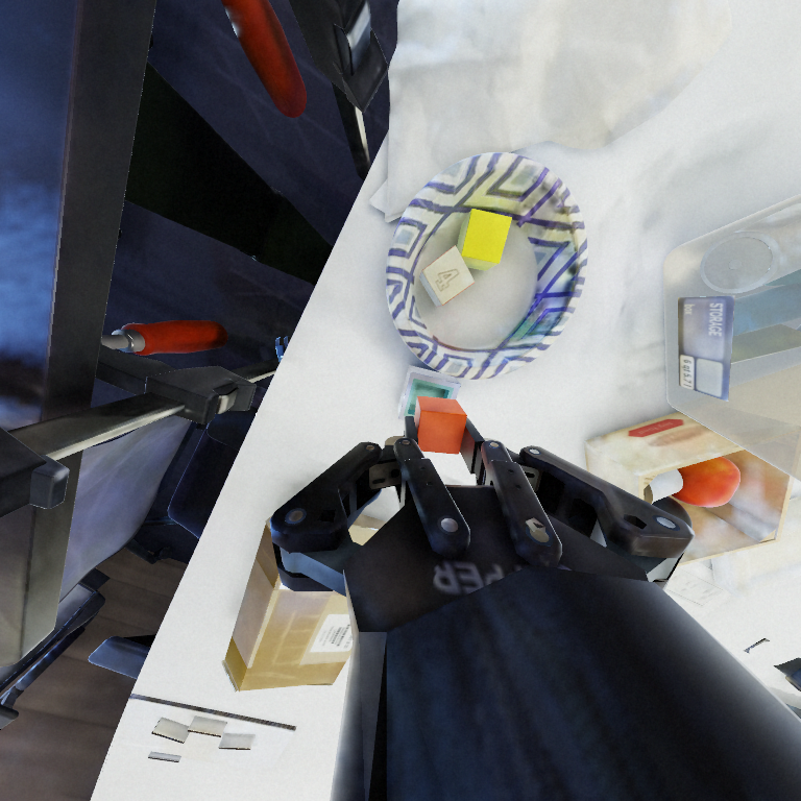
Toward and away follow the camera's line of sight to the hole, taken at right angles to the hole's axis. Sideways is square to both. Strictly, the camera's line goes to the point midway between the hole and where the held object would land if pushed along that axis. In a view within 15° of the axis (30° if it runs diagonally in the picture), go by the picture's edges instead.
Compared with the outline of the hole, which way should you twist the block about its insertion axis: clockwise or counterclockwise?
Twist it clockwise.

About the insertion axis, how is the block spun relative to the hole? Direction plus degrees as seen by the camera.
CCW 8°

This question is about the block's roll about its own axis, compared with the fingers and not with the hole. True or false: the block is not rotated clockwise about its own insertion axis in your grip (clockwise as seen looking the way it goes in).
False

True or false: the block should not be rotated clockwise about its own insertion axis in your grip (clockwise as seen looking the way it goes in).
True

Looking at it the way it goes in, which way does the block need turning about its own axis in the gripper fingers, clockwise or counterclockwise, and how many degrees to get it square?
4° counterclockwise
